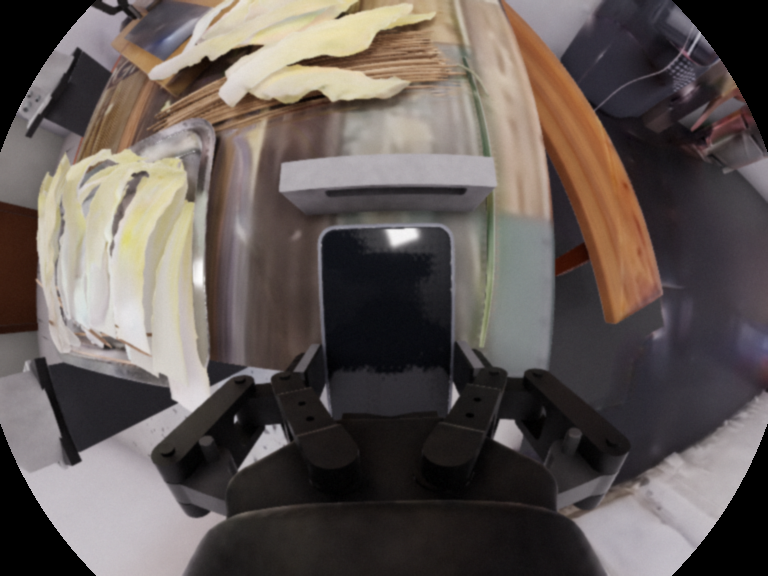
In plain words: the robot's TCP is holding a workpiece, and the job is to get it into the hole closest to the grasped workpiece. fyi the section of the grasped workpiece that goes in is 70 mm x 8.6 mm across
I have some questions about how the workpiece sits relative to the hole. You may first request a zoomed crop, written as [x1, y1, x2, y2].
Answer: [150, 150, 550, 550]
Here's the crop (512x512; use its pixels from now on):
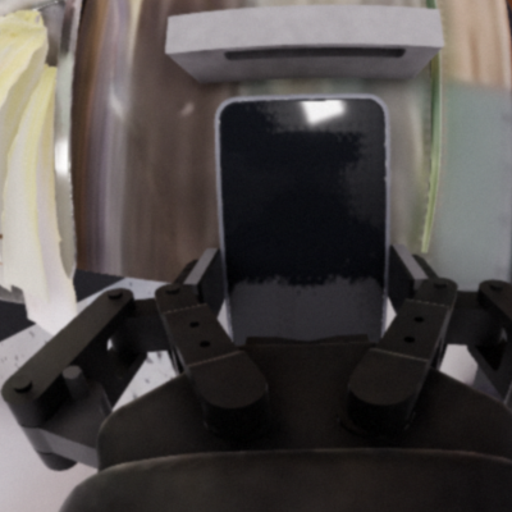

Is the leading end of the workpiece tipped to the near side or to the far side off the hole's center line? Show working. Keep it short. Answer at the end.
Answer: If it were straight, the workpiece would be seen about 76° from end-on
It's seen about 81° from end-on
Its back end leans 81 - 76 = 5° to the far side, so its leading end points to the near side
So: Near side

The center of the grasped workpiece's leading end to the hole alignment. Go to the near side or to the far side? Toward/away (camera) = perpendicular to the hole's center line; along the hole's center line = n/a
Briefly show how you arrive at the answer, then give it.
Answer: Leading end at [301, 94], hole at [314, 52]
Gap along the axis ≈ 15.6 mm
Pushed straight in, it lands at [301, 58]
Its miss has a component of 5.9 px to the far side
Scale that way ≈ 0.84 px/mm
Offset = 5.9 / 0.84 = 7.0 mm
So: Near side

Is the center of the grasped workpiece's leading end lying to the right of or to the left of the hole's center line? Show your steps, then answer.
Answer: Leading end at [301, 94], hole at [314, 52]
Gap along the axis ≈ 15.6 mm
Pushed straight in, it lands at [301, 58]
Its miss has a component of 13.7 px left
Scale that way ≈ 2.49 px/mm
Offset = 13.7 / 2.49 = 5.5 mm
So: Left

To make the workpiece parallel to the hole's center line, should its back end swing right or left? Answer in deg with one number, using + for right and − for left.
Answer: 0
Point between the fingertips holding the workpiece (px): [305, 268]
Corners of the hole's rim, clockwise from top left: [221, 52], [407, 48], [401, 57], [227, 60]
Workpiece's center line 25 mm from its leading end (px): [303, 156]
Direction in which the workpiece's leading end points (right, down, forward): [-0.02, -1.00, -0.07]
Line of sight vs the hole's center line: 69°
